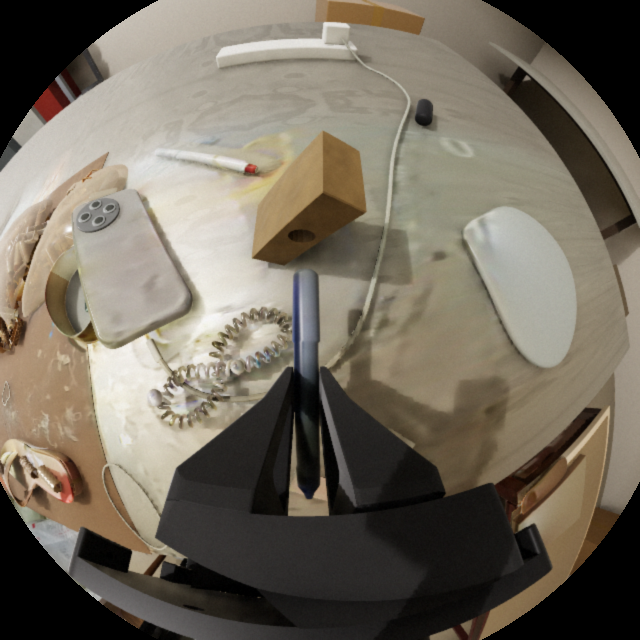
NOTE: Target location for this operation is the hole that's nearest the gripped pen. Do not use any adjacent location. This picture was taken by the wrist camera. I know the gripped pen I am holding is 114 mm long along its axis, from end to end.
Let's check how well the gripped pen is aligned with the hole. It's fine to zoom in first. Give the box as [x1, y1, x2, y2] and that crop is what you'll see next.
[220, 160, 430, 370]
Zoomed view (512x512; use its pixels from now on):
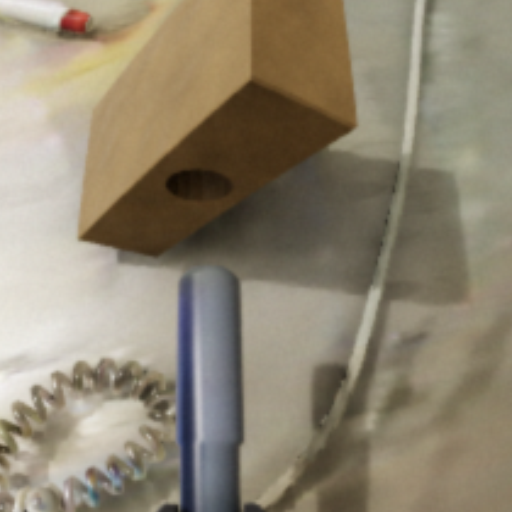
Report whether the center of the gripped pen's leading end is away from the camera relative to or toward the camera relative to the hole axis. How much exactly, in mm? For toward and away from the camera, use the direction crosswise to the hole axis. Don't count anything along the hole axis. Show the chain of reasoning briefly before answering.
Leading end at (209, 273), hole at (199, 185)
Gap along the axis ≈ 23.8 mm
Pushed straight in, it lands at (212, 172)
Its miss has a component of 13.5 px toward the camera
Scale that way ≈ 2.2 px/mm
Offset = 13.5 / 2.2 = 6.1 mm
Answer: Toward, 6.1 mm
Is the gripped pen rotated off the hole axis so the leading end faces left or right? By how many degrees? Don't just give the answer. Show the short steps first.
Leading end at (209, 273)
30 mm back along its center line: (209, 419)
If it were straight, that would be at (207, 419)
The difference has a component of 2.6 px right
At about 5.17 px/mm, that's 2.6 / 5.17 = 0.5 mm
Its back end leans asin(0.5 / 30) = 1° that way, so its leading end points left
Answer: Left, 1 degree
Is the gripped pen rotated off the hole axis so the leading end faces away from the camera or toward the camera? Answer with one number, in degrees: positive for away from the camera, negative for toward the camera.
0
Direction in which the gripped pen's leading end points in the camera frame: [-0.01, -0.98, 0.17]
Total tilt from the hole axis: 1 degree
